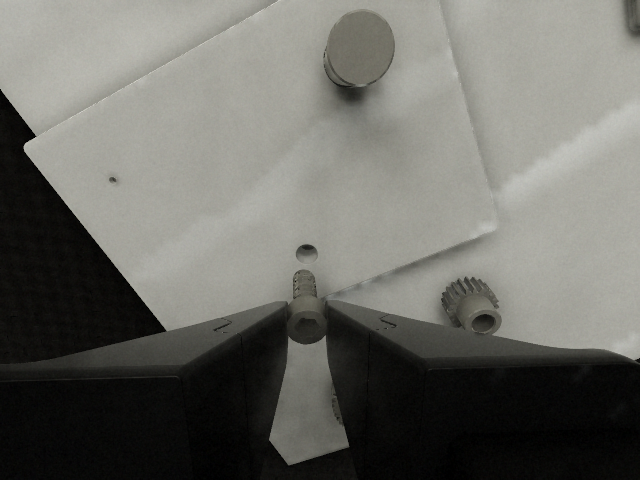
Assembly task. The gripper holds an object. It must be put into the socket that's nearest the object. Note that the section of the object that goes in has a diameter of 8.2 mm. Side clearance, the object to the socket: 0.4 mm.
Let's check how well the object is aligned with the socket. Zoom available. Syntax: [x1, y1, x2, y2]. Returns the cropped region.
[250, 220, 360, 330]
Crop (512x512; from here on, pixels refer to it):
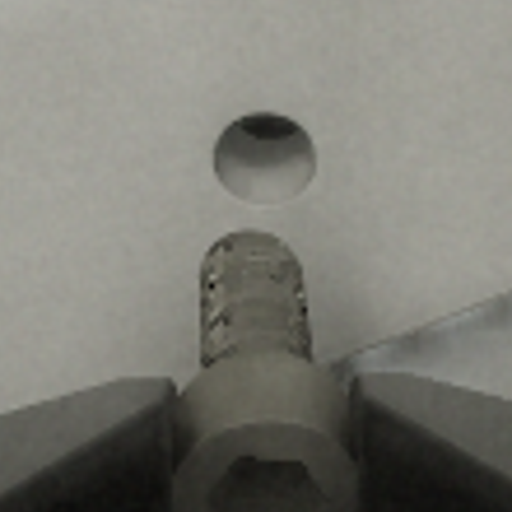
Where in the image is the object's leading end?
(250, 274)
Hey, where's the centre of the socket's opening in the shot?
(264, 161)
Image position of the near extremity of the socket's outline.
(268, 115)
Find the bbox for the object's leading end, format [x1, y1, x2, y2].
[199, 229, 301, 318]
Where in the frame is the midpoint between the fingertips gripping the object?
(280, 426)
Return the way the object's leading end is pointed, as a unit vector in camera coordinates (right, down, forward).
[-0.08, -0.41, 0.91]
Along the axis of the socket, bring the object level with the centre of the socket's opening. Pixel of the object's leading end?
(258, 179)
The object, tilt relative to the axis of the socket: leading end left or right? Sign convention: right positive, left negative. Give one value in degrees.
-4
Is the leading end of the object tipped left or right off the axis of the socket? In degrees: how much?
Left, 4°
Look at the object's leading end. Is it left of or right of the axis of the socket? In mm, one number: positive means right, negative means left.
0
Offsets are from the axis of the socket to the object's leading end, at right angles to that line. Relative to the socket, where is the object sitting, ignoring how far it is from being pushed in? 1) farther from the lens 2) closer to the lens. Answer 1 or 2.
1
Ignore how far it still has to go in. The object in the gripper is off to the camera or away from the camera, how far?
Away from the camera, 2 mm.
